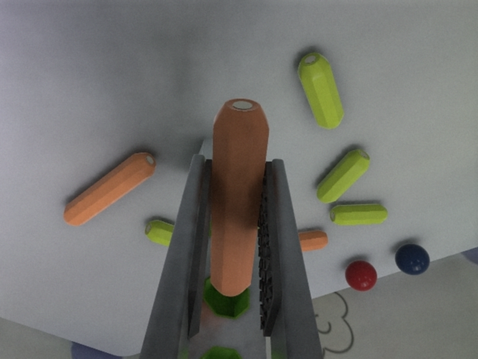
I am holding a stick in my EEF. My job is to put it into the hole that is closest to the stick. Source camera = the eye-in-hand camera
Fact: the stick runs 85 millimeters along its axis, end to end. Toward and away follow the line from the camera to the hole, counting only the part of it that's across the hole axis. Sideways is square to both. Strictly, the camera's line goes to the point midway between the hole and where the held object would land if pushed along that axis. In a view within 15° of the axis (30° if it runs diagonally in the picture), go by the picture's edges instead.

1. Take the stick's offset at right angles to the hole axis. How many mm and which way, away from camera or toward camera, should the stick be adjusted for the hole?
1 mm toward the camera.
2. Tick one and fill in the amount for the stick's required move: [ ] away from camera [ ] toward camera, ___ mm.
Toward camera, 1 mm
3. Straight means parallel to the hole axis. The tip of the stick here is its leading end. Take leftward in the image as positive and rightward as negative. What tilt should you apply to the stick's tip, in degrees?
20°
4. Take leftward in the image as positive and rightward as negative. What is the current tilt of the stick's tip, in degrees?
-20°
